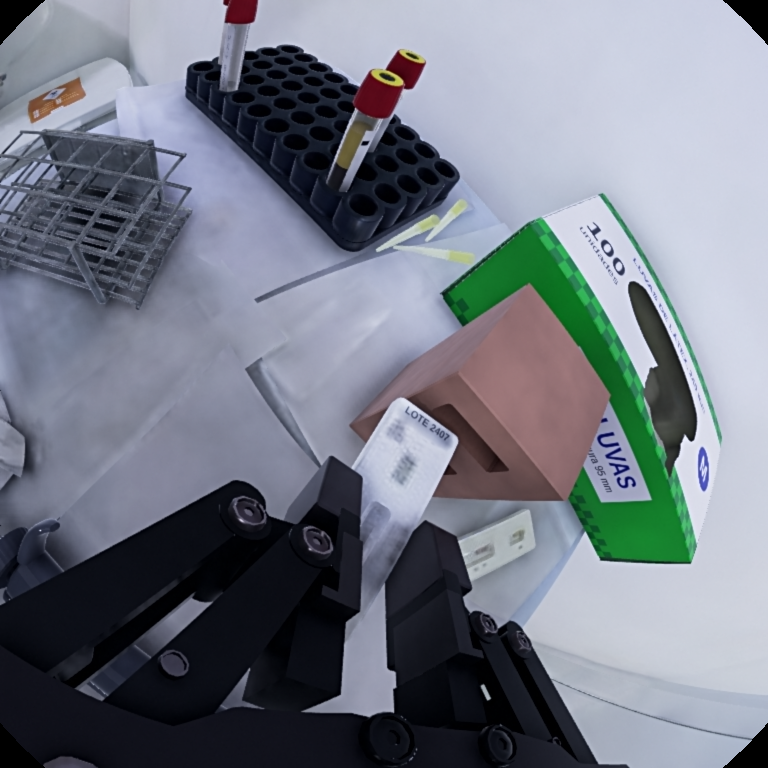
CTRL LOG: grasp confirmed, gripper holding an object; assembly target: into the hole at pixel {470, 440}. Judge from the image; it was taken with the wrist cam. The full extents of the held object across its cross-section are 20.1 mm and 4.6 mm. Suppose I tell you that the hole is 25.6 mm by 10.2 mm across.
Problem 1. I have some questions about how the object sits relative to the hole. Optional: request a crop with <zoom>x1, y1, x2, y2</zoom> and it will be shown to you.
<zoom>260, 270, 550, 560</zoom>
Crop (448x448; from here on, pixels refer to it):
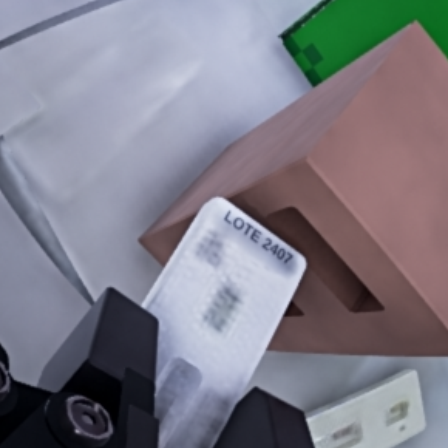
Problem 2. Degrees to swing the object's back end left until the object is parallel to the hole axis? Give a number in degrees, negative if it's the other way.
10
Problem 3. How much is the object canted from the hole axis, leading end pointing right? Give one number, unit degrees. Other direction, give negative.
-10
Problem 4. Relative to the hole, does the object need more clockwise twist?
Yes.
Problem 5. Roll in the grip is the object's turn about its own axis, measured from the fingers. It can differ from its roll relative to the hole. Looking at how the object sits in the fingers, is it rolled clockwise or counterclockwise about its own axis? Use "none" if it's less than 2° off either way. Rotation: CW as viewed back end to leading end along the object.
counterclockwise
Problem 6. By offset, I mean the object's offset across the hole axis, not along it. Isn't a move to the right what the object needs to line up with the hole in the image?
Yes
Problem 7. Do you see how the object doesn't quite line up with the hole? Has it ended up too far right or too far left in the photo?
It's ended up too far left.
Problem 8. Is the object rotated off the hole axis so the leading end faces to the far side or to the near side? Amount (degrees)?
1° to the near side
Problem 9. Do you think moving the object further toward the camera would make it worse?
Yes
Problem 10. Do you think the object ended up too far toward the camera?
Yes
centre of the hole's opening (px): x=325, y=263
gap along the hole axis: 3.5 mm
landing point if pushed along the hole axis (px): x=270, y=216
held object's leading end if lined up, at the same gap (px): x=314, y=278
